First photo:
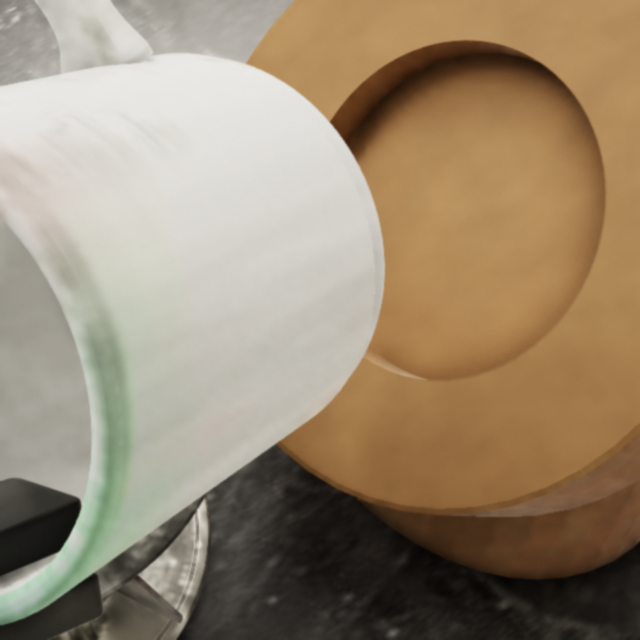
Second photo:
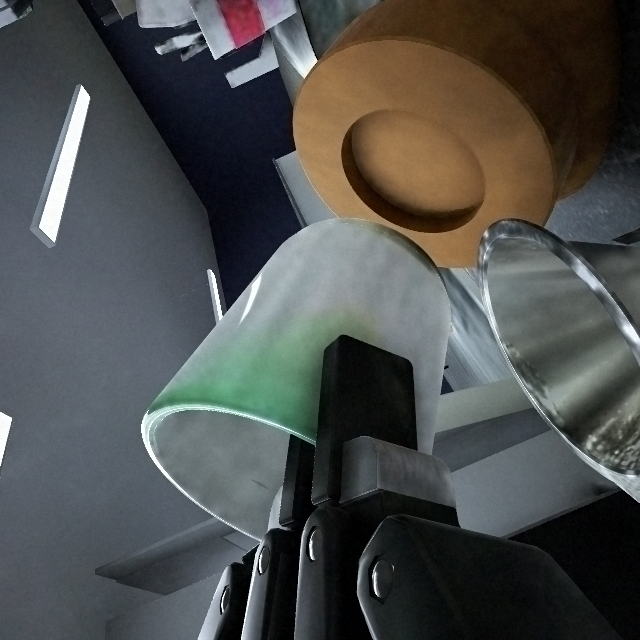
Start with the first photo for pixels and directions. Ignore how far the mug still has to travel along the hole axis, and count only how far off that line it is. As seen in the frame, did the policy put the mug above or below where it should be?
Below
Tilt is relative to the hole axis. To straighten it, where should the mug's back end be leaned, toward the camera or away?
It should be leaned away from the camera.
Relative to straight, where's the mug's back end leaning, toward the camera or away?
It's leaning toward the camera.
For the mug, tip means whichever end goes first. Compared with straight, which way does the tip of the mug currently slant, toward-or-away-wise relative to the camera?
Away from the camera
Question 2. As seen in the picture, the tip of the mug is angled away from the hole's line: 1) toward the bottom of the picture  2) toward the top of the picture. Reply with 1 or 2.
2
